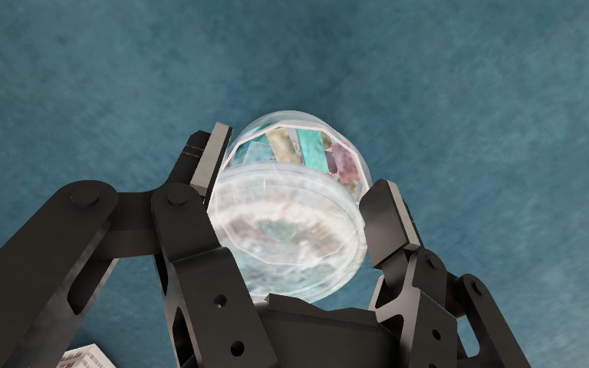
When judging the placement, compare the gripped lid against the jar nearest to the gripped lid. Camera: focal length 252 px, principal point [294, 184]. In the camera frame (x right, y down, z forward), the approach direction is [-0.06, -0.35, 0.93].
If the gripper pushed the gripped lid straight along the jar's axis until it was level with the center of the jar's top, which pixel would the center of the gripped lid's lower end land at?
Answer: [271, 225]
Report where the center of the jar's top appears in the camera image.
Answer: [292, 202]
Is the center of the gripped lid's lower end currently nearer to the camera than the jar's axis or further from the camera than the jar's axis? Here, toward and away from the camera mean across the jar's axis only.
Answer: Further
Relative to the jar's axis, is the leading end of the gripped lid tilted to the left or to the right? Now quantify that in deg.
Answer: 1 degree left
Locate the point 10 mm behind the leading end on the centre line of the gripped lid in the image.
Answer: [271, 254]
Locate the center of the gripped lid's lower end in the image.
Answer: [271, 240]
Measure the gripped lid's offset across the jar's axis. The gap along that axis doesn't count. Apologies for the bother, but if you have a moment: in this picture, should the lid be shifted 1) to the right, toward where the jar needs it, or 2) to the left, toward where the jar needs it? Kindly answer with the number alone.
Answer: 1
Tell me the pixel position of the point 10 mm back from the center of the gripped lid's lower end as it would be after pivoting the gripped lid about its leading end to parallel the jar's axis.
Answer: [270, 251]
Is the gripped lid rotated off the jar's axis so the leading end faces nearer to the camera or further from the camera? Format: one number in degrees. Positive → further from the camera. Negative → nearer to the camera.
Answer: -14
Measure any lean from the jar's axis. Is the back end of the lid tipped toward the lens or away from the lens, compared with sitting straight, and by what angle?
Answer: Away from the lens, 14°
